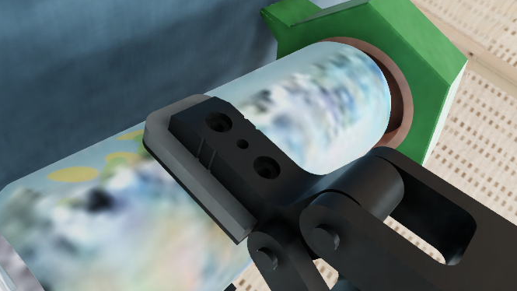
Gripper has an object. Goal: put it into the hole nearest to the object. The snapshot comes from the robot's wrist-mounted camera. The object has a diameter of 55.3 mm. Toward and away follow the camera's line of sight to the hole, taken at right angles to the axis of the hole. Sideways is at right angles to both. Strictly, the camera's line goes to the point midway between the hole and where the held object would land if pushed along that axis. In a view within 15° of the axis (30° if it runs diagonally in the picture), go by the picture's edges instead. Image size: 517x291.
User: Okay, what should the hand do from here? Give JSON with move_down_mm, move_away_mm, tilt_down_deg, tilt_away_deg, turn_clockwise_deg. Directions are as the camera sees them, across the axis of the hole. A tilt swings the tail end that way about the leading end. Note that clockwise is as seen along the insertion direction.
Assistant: {"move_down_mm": 4.2, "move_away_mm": 3.3, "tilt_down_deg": 5, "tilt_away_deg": -1, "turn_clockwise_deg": 0}
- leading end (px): (341, 95)
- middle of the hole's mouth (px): (347, 101)
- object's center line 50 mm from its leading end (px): (277, 138)
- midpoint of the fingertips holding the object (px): (161, 189)
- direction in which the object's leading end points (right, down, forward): [0.59, -0.38, 0.71]
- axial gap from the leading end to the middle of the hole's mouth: 5 mm
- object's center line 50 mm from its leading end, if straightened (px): (285, 145)
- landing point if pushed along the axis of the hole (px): (345, 91)
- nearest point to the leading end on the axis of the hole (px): (342, 105)
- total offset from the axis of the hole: 5 mm
